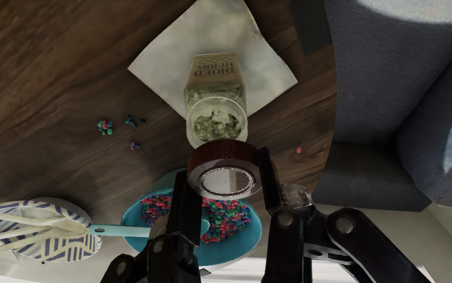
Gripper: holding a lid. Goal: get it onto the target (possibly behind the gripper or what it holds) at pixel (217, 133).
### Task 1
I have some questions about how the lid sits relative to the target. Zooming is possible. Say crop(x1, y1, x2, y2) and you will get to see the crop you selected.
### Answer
crop(140, 70, 300, 230)
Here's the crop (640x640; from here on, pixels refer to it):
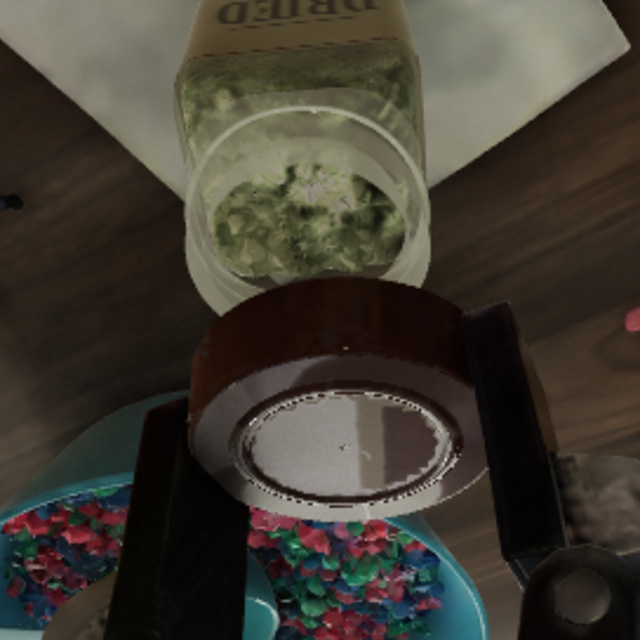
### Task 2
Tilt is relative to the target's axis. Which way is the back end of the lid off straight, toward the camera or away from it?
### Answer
Away from the camera, by 11°.
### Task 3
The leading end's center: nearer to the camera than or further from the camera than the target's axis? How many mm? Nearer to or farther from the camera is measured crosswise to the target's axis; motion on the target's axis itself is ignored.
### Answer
further, 12.4 mm
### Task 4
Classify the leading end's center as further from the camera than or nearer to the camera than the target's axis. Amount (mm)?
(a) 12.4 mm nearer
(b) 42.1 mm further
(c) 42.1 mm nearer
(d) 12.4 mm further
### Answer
d
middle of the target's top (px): (308, 255)
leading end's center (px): (343, 377)
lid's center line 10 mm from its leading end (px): (345, 434)
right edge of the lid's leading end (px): (493, 374)
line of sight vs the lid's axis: 53°
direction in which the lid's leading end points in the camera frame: [-0.03, -0.74, 0.68]
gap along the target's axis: 14.2 mm
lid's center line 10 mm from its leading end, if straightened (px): (345, 426)
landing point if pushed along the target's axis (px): (341, 317)
